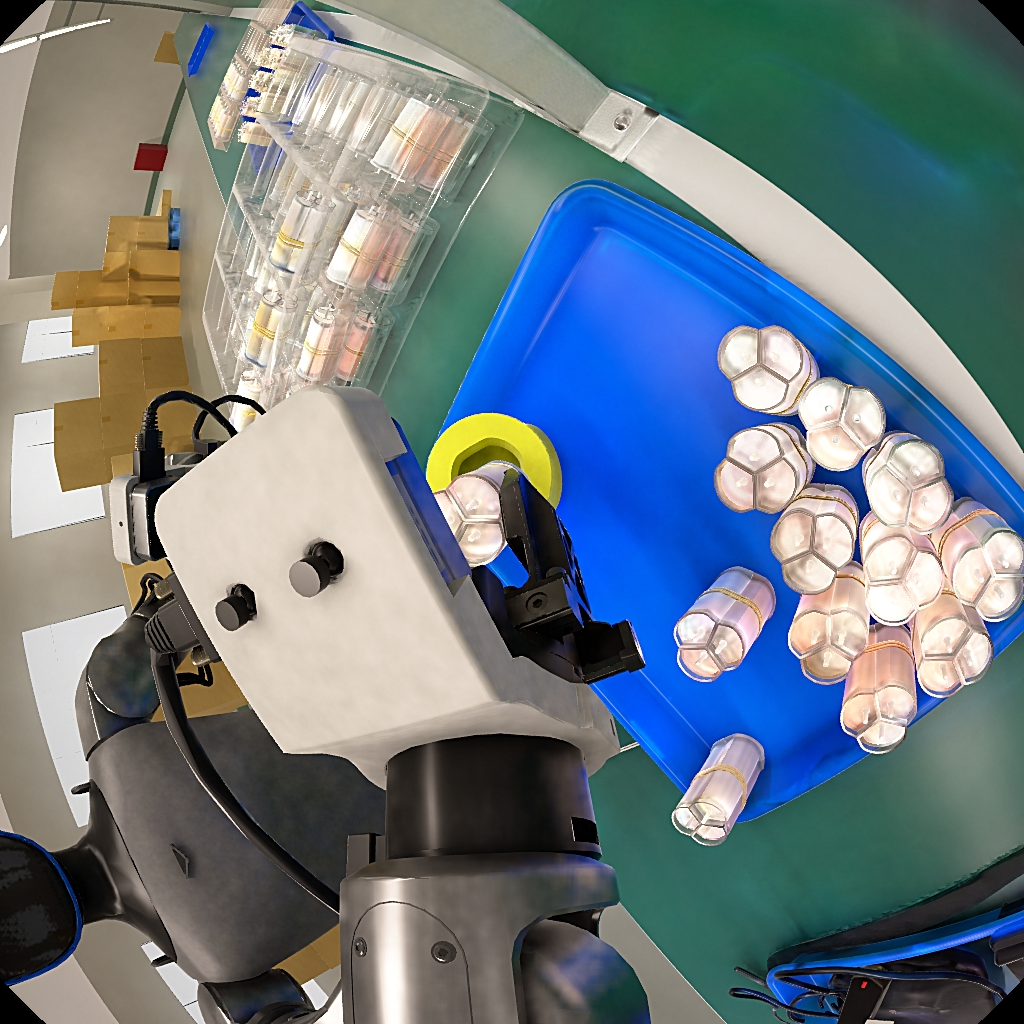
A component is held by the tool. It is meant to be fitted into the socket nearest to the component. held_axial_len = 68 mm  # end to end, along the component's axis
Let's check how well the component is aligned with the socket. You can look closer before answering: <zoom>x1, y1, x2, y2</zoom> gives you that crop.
<zoom>380, 390, 590, 600</zoom>
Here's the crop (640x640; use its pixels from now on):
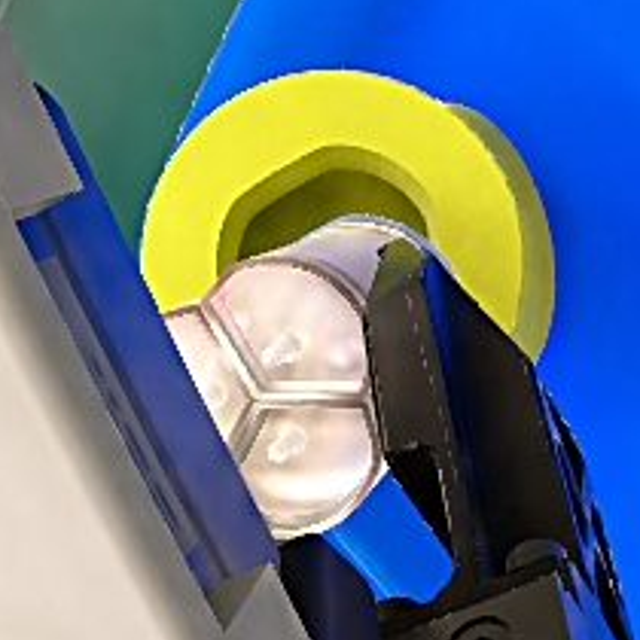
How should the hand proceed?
Tilt the component's back end 10 deg right and 7 deg up in the image, pivoting on its leading end. Shift the component 4 mm left and 12 mm up in the image. Then push it straight in.
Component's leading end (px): x=355, y=332
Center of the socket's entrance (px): x=332, y=260
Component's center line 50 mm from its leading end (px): x=282, y=381
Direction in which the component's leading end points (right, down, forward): [0.16, -0.15, 0.98]
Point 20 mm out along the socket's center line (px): x=329, y=254
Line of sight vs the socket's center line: 3 deg
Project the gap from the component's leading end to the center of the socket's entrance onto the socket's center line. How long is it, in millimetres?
Can't tell exactly from nearly end-on: about 0 to 13 mm. A look from the side would settle it.
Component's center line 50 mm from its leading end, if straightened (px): x=351, y=333
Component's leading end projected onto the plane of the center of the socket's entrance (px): x=355, y=332
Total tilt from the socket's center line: 12 deg
